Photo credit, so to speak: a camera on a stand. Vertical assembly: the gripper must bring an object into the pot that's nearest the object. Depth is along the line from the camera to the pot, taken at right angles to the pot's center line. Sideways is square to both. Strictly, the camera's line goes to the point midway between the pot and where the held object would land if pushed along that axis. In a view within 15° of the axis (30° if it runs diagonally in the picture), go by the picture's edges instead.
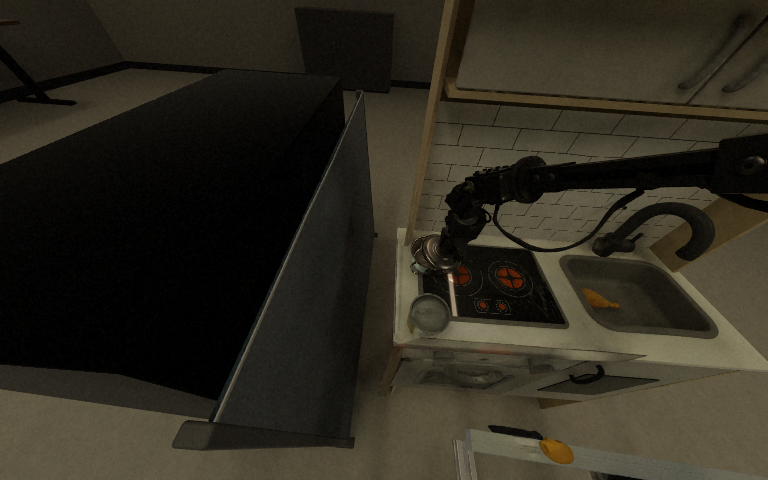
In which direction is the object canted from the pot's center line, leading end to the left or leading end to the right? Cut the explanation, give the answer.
Left
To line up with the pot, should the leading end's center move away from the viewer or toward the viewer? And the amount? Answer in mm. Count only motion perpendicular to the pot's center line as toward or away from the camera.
Unclear from this view: probably between 1.0 mm away and 14.0 mm away. A closer look or another angle would help.
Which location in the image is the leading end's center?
(441, 252)
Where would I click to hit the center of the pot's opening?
(433, 251)
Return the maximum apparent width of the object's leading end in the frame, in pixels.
46
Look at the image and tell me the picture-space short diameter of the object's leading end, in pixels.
33
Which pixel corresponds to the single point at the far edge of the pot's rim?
(439, 237)
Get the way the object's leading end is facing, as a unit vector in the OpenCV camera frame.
[-0.25, 0.55, 0.79]
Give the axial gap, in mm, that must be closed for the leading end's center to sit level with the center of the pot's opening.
Hard to tell at this size: about 6 to 57 mm. A closer look would settle it.
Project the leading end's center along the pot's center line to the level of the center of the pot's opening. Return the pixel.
(439, 257)
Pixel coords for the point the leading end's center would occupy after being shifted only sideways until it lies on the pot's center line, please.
(435, 246)
